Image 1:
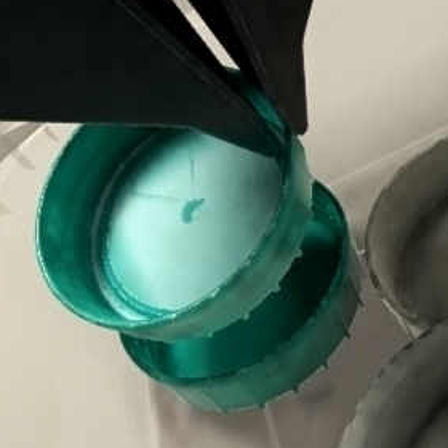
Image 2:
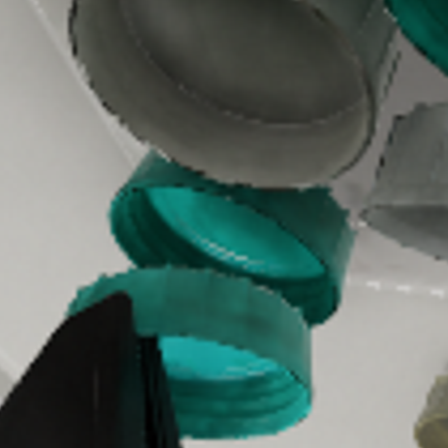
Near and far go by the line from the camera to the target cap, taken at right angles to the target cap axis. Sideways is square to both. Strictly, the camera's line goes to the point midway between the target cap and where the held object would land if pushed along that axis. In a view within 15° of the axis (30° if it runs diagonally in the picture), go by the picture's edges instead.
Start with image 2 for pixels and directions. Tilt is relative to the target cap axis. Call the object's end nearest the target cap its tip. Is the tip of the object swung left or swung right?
It's swung left.
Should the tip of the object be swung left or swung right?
It should be swung right.
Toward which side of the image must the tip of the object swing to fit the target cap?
Right
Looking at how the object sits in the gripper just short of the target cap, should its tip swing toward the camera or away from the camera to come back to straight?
Its tip should swing 5° toward the camera.
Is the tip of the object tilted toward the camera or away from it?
away
